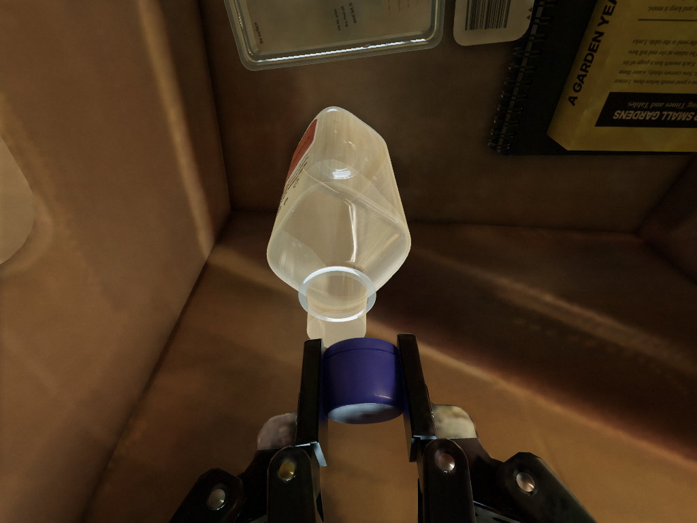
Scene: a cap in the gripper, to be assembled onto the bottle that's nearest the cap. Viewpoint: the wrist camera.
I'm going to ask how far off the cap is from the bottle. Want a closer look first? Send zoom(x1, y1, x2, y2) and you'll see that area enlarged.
zoom(270, 270, 440, 440)
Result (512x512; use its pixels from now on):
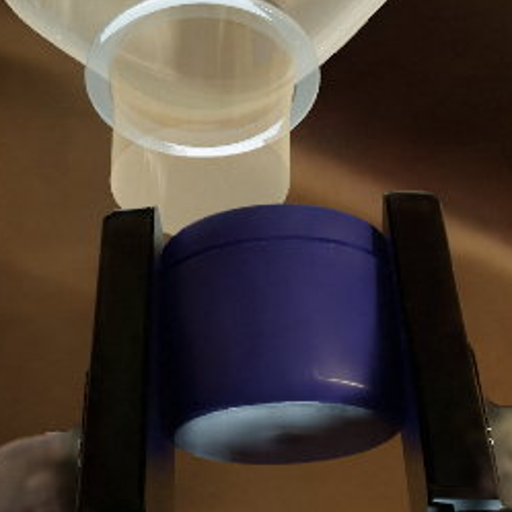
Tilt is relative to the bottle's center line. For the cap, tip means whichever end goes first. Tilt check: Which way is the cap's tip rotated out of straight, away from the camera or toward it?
The tip is rotated 10° toward the camera.
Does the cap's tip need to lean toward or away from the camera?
It needs to lean away from the camera.
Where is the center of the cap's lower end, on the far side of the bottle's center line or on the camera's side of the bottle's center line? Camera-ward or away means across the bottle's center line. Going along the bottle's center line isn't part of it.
far side
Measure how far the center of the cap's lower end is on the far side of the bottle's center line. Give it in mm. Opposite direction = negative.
6.0
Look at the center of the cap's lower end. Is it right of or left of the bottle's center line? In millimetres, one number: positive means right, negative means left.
9.2
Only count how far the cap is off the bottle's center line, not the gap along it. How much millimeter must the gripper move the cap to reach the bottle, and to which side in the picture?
9.2 mm to the left
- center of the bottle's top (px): (200, 184)
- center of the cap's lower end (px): (274, 253)
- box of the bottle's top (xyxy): [111, 126, 289, 237]
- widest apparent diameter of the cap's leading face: 231 px
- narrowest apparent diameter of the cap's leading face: 97 px
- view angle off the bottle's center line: 52 deg
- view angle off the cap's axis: 66 deg
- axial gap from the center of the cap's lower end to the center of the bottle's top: 6.4 mm
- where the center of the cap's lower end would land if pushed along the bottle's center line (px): (272, 212)
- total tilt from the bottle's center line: 10 deg
